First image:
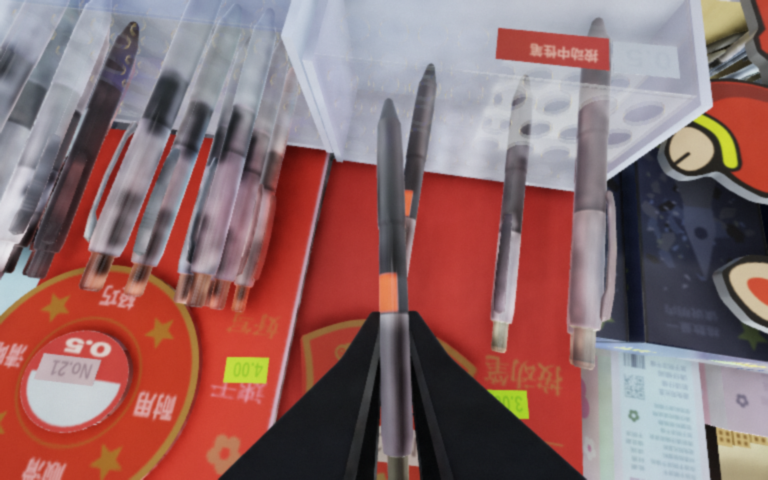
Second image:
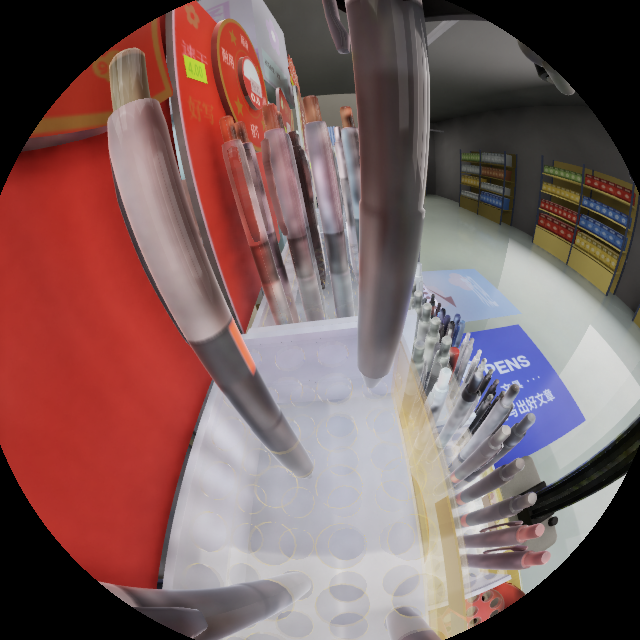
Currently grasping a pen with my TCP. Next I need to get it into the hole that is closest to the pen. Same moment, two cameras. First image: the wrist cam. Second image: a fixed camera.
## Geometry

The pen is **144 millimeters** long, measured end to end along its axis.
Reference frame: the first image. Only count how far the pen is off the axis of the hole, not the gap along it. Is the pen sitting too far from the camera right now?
Yes

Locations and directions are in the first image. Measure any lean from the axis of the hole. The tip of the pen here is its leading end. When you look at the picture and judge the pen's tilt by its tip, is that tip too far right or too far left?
The tip is too far left.

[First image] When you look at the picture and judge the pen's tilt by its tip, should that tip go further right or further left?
The tip should go further right.

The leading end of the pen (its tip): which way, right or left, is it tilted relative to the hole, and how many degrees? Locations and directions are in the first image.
Left, 10°

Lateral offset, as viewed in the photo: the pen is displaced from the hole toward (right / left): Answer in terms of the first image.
Right

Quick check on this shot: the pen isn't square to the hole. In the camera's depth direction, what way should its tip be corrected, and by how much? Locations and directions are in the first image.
Toward the camera, 3°

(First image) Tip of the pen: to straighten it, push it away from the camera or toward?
Toward
